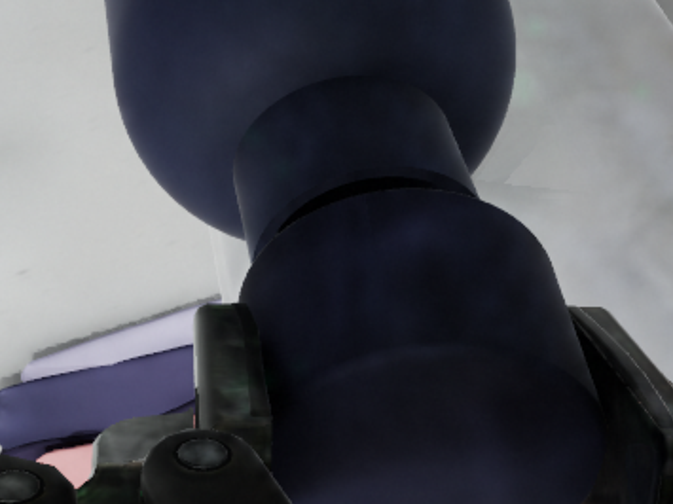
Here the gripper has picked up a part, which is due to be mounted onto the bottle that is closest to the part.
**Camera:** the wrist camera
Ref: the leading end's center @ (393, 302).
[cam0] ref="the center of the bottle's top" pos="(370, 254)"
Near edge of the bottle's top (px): (345, 172)
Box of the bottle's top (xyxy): [252, 166, 489, 332]
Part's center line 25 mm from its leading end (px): (423, 454)
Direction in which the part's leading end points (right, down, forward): [0.02, -0.62, 0.79]
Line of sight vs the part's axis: 47°
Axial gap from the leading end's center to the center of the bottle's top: 19.1 mm
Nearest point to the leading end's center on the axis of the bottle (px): (401, 352)
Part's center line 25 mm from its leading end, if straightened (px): (442, 459)
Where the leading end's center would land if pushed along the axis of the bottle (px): (362, 204)

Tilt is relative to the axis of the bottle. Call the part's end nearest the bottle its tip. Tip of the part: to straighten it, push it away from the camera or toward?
Toward

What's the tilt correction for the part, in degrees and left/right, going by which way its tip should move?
5° left

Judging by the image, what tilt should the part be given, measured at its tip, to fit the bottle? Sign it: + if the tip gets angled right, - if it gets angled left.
-5°

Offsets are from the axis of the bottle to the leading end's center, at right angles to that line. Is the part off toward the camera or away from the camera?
toward the camera

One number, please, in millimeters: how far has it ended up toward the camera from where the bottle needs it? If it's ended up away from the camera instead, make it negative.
+11.1 mm
